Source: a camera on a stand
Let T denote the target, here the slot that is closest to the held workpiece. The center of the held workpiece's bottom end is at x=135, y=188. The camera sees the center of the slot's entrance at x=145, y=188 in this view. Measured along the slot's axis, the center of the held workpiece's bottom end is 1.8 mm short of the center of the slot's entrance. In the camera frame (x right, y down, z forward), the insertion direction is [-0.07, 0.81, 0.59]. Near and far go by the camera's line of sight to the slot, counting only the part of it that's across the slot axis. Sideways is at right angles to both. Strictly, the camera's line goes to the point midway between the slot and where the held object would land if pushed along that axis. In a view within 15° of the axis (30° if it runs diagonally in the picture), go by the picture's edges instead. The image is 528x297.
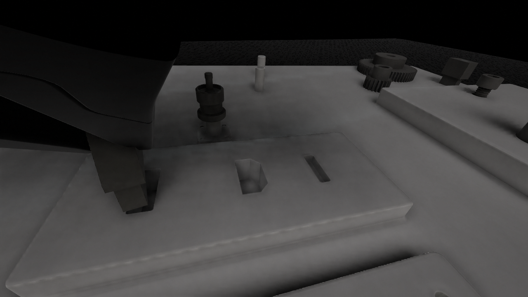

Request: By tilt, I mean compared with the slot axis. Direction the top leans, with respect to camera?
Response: Away from the camera.
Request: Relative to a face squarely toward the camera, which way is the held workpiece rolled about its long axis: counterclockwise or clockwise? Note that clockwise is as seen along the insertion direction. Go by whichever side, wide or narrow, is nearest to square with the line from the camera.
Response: clockwise
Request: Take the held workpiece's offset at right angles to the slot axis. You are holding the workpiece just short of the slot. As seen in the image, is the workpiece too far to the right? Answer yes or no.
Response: No
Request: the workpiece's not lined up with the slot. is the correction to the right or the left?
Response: to the right
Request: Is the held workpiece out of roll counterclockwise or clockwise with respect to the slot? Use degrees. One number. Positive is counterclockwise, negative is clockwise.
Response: 13
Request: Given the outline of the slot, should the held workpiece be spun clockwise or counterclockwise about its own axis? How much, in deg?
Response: clockwise, 13°
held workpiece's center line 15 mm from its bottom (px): x=120, y=150
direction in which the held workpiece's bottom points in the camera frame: [-0.06, 0.84, 0.55]
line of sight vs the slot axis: 48°
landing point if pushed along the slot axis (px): x=136, y=192
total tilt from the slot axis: 3°
